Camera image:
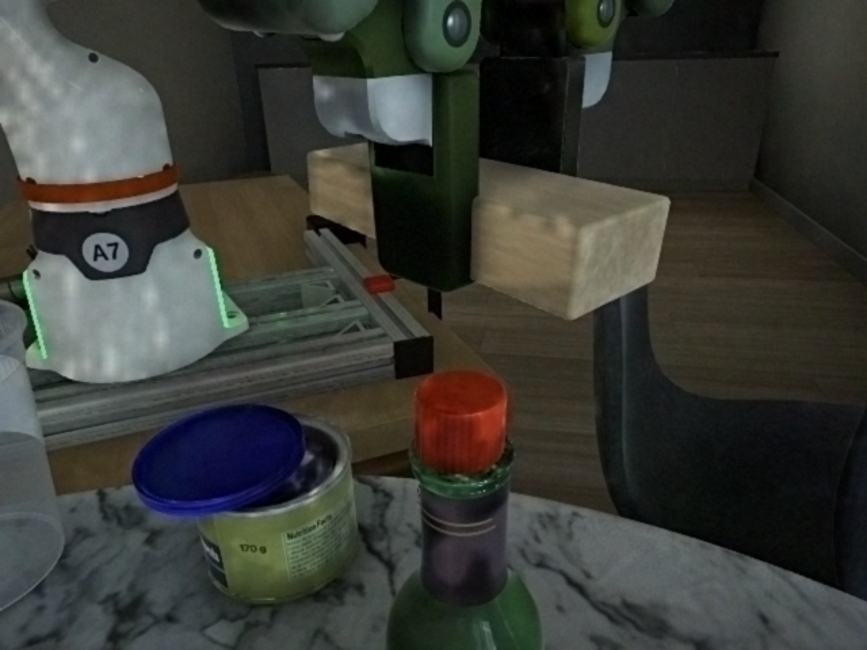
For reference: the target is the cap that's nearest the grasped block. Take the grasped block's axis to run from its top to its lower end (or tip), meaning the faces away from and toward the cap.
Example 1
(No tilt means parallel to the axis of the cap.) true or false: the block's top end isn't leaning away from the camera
true
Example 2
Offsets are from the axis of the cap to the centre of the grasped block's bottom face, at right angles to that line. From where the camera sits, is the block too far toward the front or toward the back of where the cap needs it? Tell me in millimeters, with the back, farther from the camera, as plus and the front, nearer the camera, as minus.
-8.5 mm
